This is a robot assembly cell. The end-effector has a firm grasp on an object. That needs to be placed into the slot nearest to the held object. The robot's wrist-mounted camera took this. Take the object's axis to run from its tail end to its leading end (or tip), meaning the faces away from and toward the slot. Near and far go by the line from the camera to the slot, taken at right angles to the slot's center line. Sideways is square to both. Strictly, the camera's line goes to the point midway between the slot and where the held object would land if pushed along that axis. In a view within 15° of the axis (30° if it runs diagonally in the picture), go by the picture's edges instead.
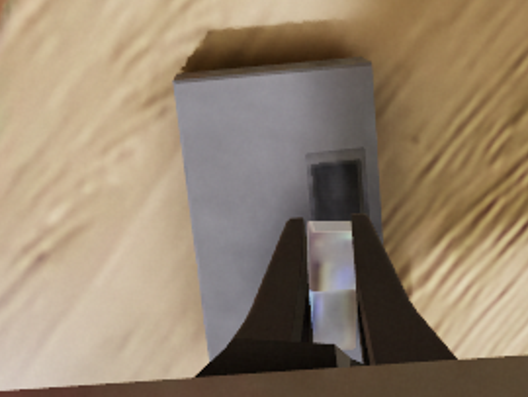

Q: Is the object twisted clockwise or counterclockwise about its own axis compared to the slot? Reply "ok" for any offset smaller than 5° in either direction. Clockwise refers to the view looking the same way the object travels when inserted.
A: Clockwise

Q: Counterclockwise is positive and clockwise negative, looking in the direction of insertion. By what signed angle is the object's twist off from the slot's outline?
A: -6°

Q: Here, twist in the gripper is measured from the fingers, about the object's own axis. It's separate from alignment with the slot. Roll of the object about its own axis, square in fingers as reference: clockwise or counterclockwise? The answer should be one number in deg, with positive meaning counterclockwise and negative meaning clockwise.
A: -6

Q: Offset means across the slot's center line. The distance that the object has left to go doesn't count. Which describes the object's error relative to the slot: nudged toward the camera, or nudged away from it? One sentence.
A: It's nudged away from the camera.

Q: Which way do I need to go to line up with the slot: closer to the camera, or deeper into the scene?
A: Closer to the camera.

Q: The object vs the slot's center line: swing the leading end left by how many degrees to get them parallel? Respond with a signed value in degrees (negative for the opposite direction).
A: 2
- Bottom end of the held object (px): (329, 279)
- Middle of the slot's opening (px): (340, 219)
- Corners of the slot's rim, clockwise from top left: (310, 164), (360, 158), (368, 271), (320, 277)
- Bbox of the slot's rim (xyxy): [310, 158, 368, 277]
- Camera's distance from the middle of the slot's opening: 17.5 cm
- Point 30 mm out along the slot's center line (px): (364, 264)
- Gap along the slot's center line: 16.3 mm
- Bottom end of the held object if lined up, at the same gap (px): (352, 241)
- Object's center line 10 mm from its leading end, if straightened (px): (336, 297)
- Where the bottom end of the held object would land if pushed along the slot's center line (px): (319, 253)
